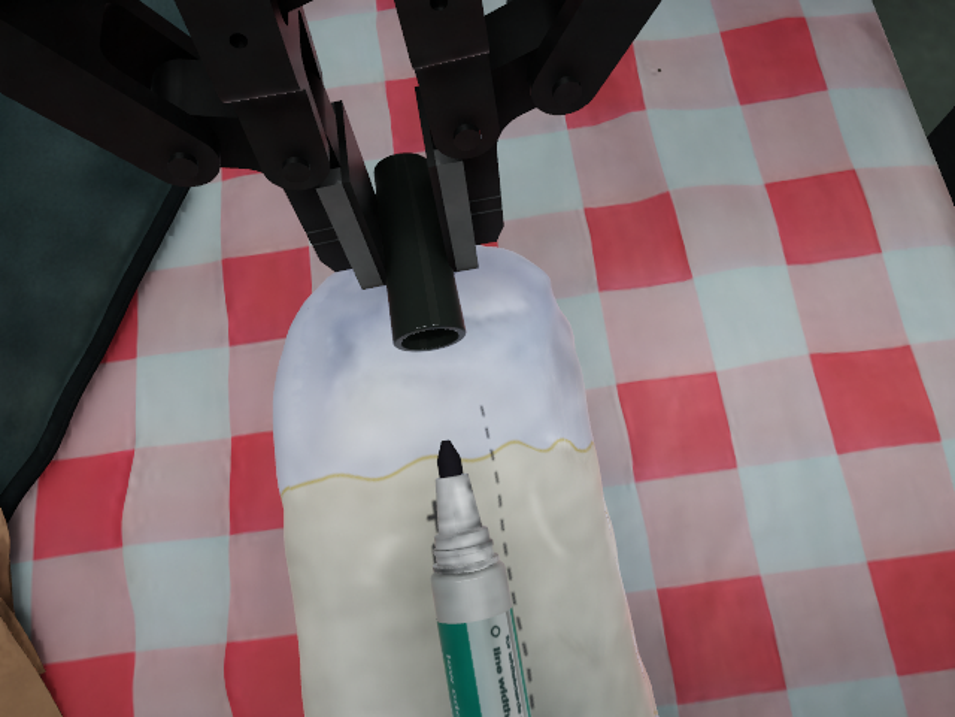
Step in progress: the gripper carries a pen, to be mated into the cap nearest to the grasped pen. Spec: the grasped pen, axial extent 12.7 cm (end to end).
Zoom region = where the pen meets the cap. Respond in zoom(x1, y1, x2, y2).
zoom(230, 240, 570, 580)
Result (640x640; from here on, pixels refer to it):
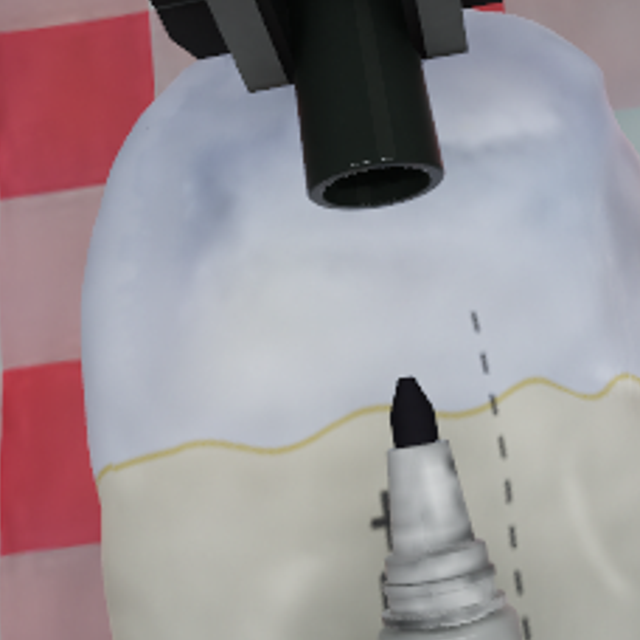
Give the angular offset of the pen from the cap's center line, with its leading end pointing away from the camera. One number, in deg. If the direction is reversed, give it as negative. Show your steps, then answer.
If it were straight, the pen would be seen about 79° from end-on
It's seen about 90° from end-on
Its rear end leans 90 - 79 = 11° away from the camera, so its leading end points towards the camera
Answer: -11
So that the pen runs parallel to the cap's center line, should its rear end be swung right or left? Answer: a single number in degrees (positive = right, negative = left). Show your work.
Leading end at (405, 377)
20 mm back along its center line: (436, 557)
If it were straight, that would be at (435, 559)
The difference has a component of 0.7 px right
At about 9.21 px/mm, that's 0.7 / 9.21 = 0.1 mm
Its rear end leans asin(0.1 / 20) = 0° that way
Answer: 0
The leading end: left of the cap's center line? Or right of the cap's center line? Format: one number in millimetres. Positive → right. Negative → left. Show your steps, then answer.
Leading end at (405, 377), cap at (376, 187)
Gap along the axis ≈ 23.0 mm
Pushed straight in, it lands at (374, 183)
Its miss has a component of 2.3 px left
Scale that way ≈ 8.59 px/mm
Offset = 2.3 / 8.59 = 0.3 mm
Answer: -0.3
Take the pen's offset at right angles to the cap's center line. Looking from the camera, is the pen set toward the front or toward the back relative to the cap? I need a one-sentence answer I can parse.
It is set toward the front.
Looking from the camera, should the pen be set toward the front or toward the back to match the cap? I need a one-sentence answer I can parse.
It should be set toward the back.
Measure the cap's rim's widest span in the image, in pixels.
109 px
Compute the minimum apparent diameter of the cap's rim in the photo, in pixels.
35 px
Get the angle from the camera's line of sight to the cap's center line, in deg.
71°
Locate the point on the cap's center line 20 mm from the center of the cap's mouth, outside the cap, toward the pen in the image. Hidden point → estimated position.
(404, 353)
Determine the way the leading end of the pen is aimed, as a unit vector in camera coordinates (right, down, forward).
[-0.17, -0.98, 0.09]
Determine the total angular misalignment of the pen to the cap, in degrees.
11°
